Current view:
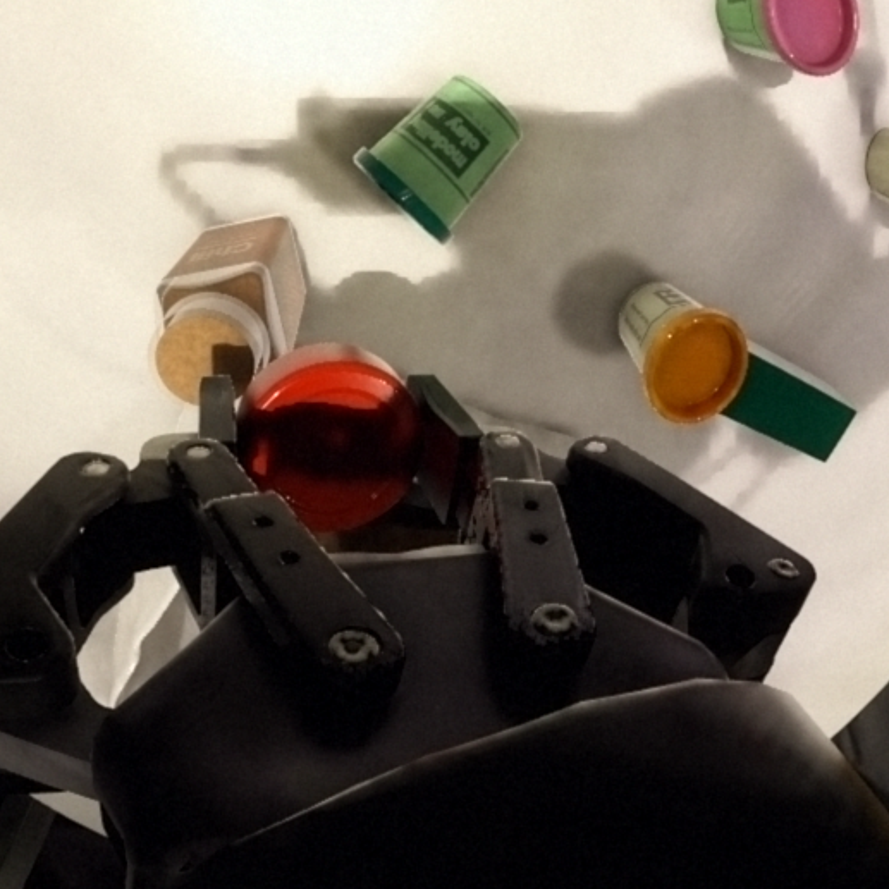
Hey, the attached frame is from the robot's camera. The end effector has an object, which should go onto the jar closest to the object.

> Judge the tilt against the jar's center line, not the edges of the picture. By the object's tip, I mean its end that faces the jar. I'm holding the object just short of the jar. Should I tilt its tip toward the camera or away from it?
Toward the camera.
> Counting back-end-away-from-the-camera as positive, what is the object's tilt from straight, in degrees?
-11.7 degrees
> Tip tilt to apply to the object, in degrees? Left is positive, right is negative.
-10.7°
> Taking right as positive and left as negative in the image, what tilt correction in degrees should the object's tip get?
10.7°
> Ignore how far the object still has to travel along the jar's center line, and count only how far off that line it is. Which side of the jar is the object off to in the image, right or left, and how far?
Right, 37.0 mm
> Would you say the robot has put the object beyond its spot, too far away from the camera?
No
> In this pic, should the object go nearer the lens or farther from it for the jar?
Farther
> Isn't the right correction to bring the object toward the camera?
No
